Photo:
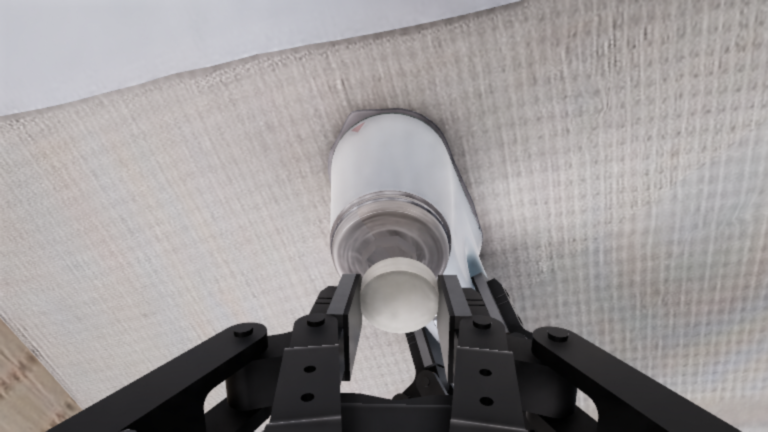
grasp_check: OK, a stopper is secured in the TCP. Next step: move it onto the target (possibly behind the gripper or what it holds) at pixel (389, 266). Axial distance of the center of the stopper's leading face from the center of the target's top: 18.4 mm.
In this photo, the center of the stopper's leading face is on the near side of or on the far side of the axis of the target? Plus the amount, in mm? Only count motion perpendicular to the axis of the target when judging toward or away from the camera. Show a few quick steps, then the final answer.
Leading end at [399, 289], target at [389, 266]
Gap along the axis ≈ 18.4 mm
Pushed straight on, it lands at [399, 262]
Its miss has a component of 4.6 px to the near side
Scale that way ≈ 1.91 px/mm
Offset = 4.6 / 1.91 = 2.4 mm
=> 2.4 mm to the near side

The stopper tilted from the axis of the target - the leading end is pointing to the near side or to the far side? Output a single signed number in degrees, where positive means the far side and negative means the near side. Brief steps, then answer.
Leading end at [399, 289]
10 mm back along its center line: [399, 306]
If it were straight, that would be at [399, 307]
The difference has a component of 0.2 px to the near side
At about 2.09 px/mm, that's 0.2 / 2.09 = 0.1 mm
Its back end leans asin(0.1 / 10) = 1° that way, so its leading end points to the far side
=> 1

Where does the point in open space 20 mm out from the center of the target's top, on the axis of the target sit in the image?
[389, 297]

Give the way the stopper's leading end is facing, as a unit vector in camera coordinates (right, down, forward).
[0.03, -0.48, 0.88]

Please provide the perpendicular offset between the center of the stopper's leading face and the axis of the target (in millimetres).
4.6
